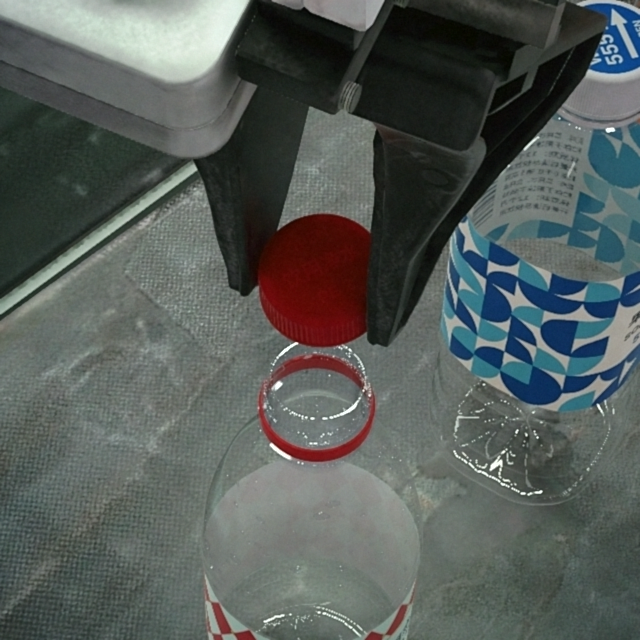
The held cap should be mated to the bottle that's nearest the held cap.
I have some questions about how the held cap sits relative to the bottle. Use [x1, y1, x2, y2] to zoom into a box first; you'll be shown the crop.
[150, 200, 490, 540]
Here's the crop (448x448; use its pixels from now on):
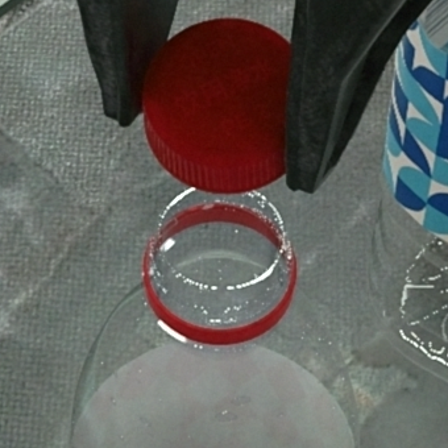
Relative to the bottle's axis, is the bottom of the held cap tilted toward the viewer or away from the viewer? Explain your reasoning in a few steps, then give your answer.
Bottom at (228, 117)
10 mm back along its center line: (226, 90)
If it were straight, that would be at (230, 82)
The difference has a component of 7.5 px toward the viewer
At about 4.88 px/mm, that's 7.5 / 4.88 = 1.5 mm
Its top leans asin(1.5 / 10) = 9° that way, so its bottom points away from the viewer
=> away
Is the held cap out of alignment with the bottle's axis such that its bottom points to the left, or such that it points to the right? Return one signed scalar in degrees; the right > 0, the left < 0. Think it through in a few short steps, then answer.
Bottom at (228, 117)
10 mm back along its center line: (226, 90)
If it were straight, that would be at (230, 82)
The difference has a component of 3.9 px to the left
At about 6.05 px/mm, that's 3.9 / 6.05 = 0.6 mm
Its top leans asin(0.6 / 10) = 3° that way, so its bottom points to the right
=> 3
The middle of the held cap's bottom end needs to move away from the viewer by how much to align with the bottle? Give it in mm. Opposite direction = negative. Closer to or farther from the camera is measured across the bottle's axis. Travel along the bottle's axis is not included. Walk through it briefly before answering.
Bottom at (228, 117), bottle at (221, 234)
Gap along the axis ≈ 33.9 mm
Pushed straight on, it lands at (224, 227)
Its miss has a component of 7.3 px away from the viewer
Scale that way ≈ 4.67 px/mm
Offset = 7.3 / 4.67 = 1.6 mm
=> -1.6
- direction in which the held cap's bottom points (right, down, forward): [0.05, 0.44, 0.90]
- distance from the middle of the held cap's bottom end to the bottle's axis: 1.6 mm
